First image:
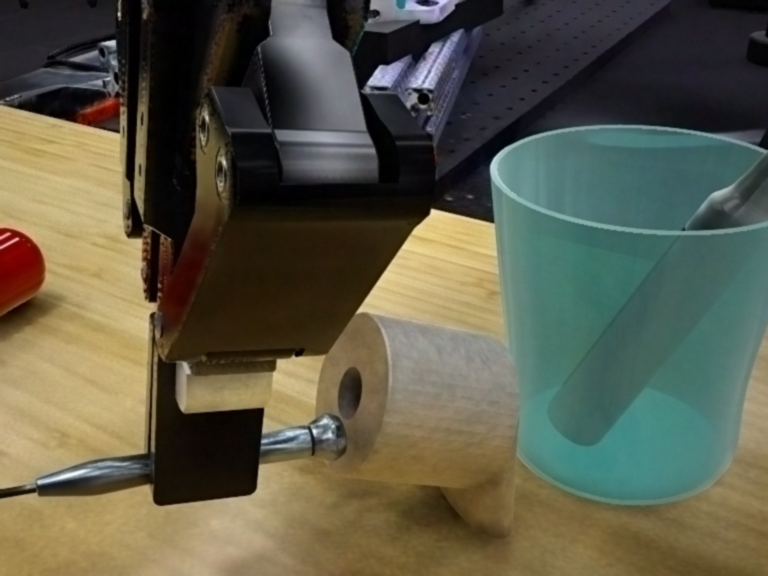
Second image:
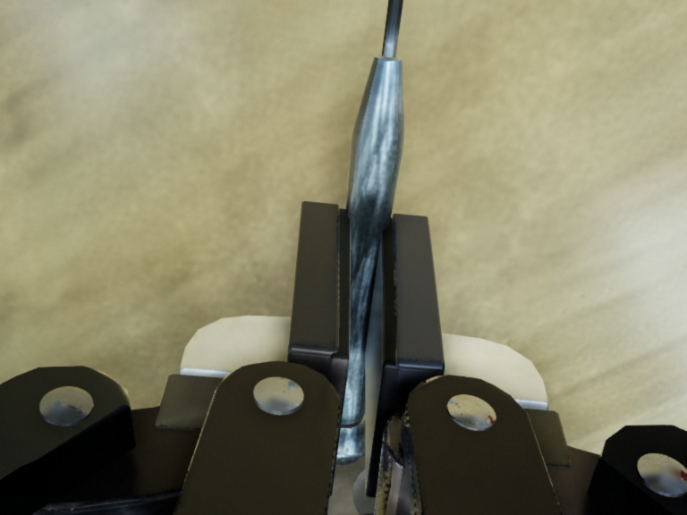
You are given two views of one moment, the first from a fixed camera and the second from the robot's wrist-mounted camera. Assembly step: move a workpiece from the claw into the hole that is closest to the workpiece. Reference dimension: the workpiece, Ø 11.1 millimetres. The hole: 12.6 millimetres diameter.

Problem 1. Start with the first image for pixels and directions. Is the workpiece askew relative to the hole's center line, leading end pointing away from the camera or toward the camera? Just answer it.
Toward
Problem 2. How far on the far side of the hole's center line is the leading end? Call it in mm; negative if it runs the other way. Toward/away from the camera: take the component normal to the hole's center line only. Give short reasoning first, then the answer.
The first image: leading end at (341, 435), hole at (349, 393)
The second image: leading end at (337, 449), hole at (390, 496)
Let g be the gap along the axis, d the offset away from the first image's camera, and s the offset downward in the first image
s ≈ 9.8 mm
In the first image it looks 0.4 mm out along the axis: 0.9 g + 0.43 d - 0.01 s = 0.4
In the second image it looks -10.5 mm across the axis (right is positive): 0.73 d - 0.69 s = -10.5
Solving: g = 3.0 mm, d = -5.1 mm
So: -5.1
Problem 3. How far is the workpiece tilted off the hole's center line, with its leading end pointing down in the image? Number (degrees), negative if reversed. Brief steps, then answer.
Leading end at (341, 435)
50 mm back along its center line: (115, 474)
If it were straight, that would be at (122, 410)
The difference has a component of 66.4 px down in the image
At about 4.91 px/mm, that's 66.4 / 4.91 = 13.5 mm
Its tail end leans asin(13.5 / 50) = 16° that way, so its leading end points up in the image
So: -16
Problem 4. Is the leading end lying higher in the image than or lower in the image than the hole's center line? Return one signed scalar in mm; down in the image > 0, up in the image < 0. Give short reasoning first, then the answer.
Leading end at (341, 435), hole at (349, 393)
Gap along the axis ≈ 3.1 mm
Pushed straight in, it lands at (354, 436)
Its miss has a component of 42.5 px down in the image
Scale that way ≈ 4.35 px/mm
Offset = 42.5 / 4.35 = 9.8 mm
So: 9.8
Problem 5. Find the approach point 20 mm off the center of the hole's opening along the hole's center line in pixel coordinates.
(270, 382)
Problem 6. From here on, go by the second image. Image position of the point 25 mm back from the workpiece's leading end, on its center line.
(354, 322)
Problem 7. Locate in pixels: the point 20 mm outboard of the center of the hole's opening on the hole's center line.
(409, 428)
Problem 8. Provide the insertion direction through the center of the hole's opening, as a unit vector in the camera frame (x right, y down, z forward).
[-0.10, 0.72, 0.69]
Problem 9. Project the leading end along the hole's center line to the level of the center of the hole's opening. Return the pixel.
(336, 459)
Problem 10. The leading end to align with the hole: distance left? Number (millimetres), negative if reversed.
-10.2
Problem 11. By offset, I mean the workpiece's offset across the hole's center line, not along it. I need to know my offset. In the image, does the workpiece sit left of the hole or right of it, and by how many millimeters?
Left of it, 10.2 mm
